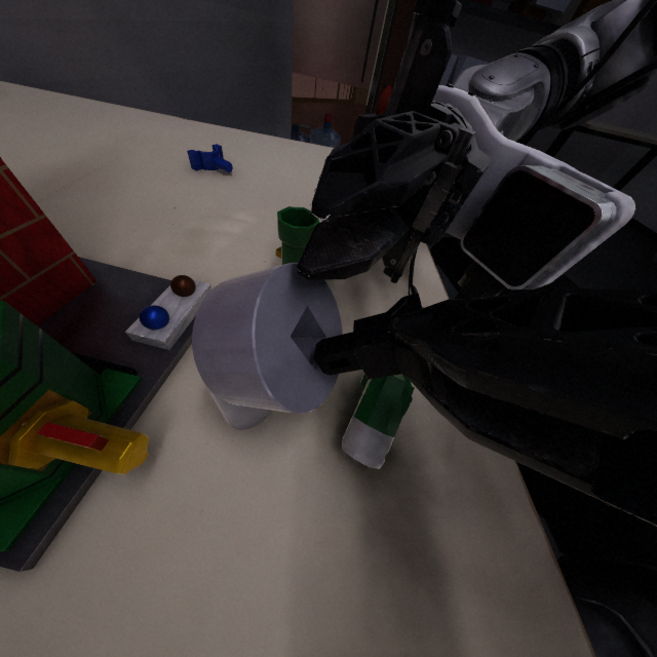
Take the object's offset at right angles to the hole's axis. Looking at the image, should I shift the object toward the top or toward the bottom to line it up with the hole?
Shift it toward the top of the image.
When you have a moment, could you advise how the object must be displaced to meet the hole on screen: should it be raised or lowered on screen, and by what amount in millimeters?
Raised, 9.2 mm
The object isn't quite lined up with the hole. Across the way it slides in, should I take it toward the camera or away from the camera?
toward
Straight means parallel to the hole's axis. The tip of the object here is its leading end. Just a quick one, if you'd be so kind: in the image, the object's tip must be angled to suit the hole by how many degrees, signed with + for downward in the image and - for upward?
-10°
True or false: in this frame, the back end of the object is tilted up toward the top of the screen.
True
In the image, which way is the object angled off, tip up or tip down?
Tip down
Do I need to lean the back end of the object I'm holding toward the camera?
Yes.
